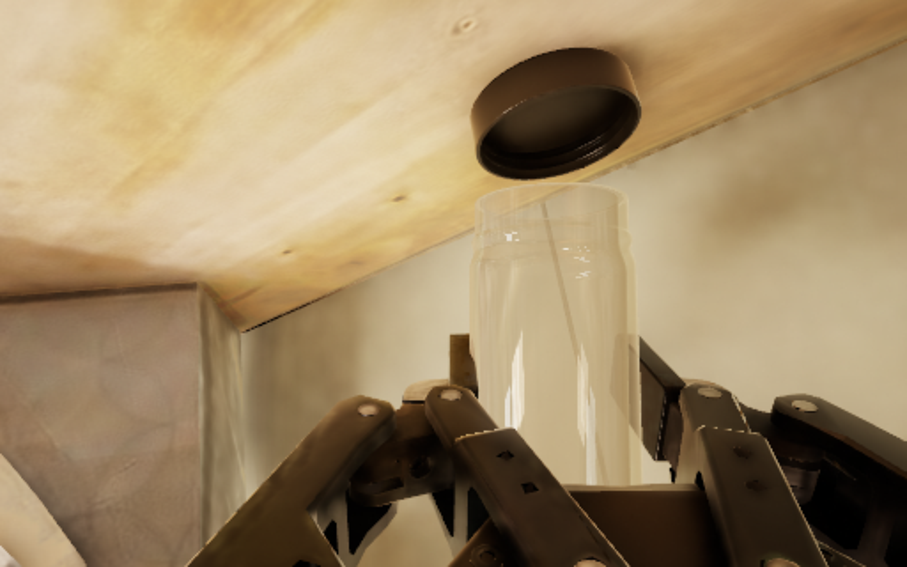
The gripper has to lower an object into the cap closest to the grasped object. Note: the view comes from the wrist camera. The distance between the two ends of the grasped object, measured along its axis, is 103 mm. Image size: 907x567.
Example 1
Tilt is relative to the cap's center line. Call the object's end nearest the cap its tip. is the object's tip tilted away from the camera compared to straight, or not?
no
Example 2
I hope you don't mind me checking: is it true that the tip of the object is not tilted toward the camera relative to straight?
No
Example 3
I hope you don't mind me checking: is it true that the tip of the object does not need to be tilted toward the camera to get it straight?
Yes
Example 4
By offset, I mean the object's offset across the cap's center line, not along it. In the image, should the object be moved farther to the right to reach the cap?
Yes
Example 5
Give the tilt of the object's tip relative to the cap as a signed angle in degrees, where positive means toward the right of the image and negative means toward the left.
+12°
